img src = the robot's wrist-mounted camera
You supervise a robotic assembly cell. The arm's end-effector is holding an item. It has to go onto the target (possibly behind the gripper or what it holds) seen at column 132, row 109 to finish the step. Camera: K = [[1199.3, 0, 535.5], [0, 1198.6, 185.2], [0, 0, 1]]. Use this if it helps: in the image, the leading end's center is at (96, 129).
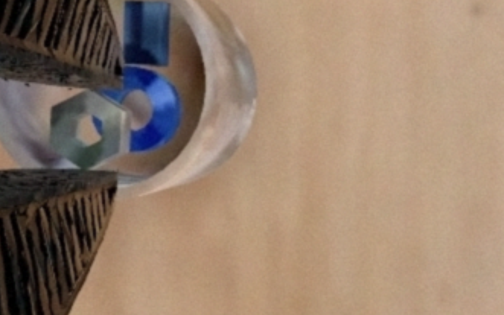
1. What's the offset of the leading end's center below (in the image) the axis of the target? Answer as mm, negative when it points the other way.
4.3

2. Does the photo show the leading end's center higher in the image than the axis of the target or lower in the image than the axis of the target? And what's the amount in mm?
lower, 4.3 mm

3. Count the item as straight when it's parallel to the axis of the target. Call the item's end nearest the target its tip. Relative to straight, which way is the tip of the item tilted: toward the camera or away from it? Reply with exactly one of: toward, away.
away

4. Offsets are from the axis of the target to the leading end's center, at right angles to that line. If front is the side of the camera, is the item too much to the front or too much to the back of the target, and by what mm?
Too much to the front, 5.6 mm.

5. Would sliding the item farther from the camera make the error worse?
No
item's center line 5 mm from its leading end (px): (85, 129)
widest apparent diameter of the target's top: 85 px
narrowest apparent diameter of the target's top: 82 px
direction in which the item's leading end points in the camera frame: [-0.02, -0.03, 1.00]
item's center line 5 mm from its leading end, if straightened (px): (82, 128)
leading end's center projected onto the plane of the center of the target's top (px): (158, 135)
